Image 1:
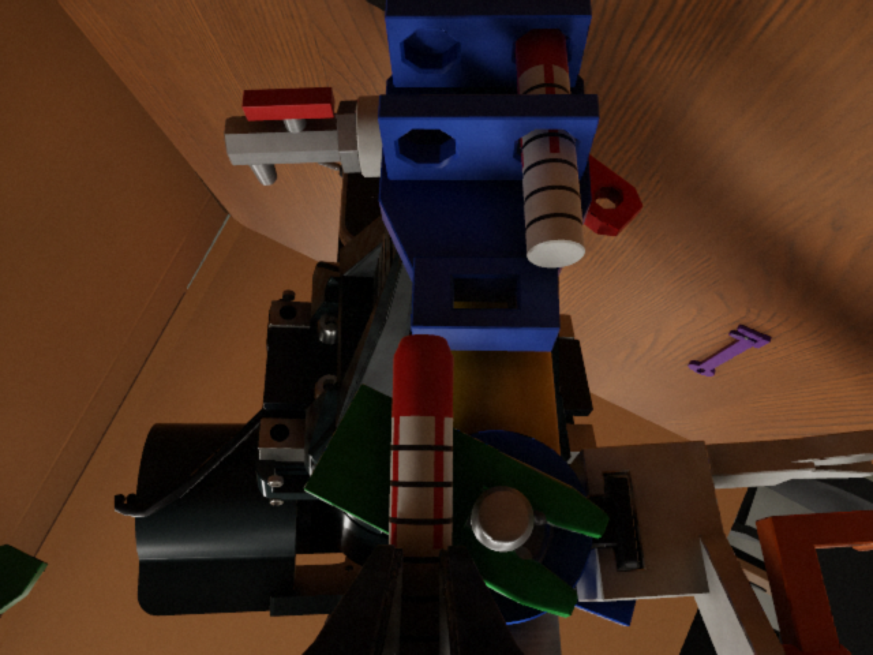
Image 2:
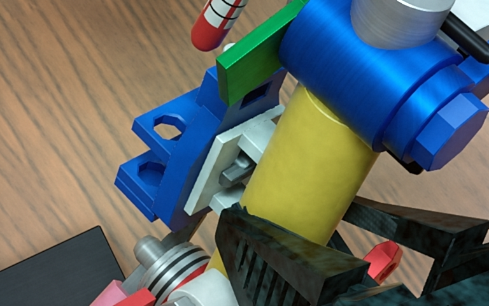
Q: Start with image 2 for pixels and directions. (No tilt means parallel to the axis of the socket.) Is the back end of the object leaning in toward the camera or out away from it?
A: toward
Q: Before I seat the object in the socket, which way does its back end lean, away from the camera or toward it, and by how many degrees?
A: Toward the camera, by 6 degrees.
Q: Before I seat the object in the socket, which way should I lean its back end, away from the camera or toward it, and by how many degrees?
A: Away from the camera, by 6 degrees.
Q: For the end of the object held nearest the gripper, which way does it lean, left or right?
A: right
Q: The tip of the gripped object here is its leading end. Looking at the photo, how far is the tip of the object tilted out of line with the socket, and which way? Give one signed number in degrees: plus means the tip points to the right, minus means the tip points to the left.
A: -8°
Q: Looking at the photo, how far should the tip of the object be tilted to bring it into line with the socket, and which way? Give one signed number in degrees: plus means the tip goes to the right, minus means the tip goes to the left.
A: 8°
